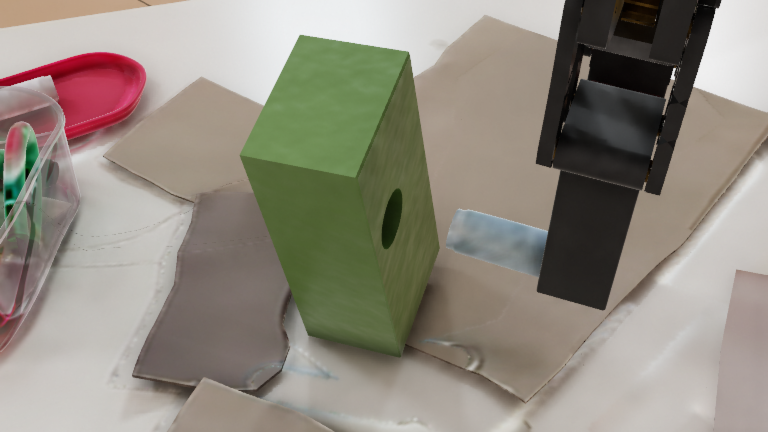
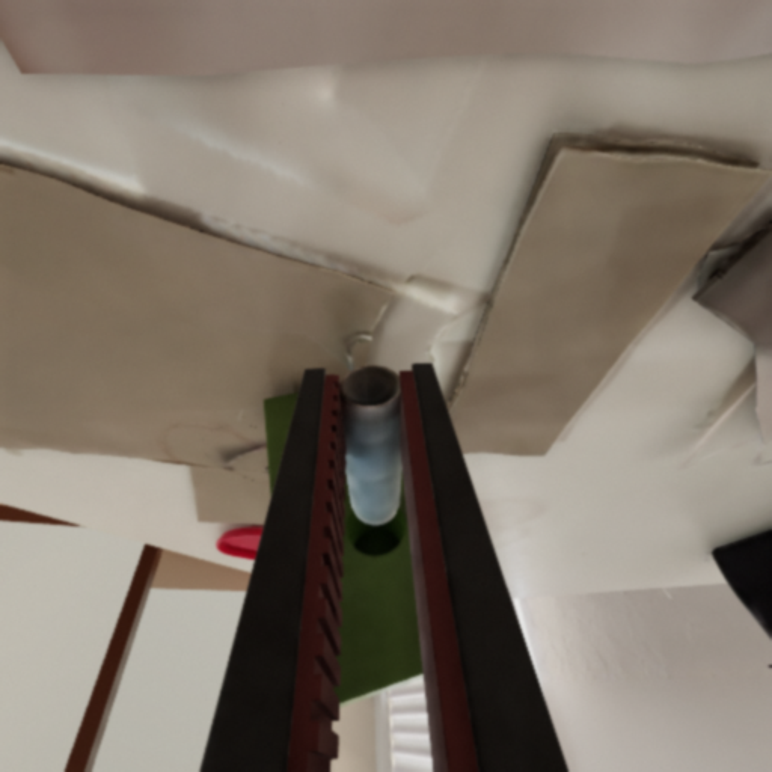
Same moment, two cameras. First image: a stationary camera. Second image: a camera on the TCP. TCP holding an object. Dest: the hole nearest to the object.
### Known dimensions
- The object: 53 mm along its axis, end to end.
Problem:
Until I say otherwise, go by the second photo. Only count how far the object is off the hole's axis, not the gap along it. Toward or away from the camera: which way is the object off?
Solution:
Toward the camera
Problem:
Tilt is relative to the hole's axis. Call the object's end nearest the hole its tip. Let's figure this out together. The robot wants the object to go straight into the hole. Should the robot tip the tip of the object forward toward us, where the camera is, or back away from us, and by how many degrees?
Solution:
Back away from us, 6 degrees.
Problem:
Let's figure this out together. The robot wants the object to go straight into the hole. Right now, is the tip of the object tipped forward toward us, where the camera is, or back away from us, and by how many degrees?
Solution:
Forward toward us, 6 degrees.
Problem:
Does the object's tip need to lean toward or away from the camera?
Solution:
It needs to lean away from the camera.
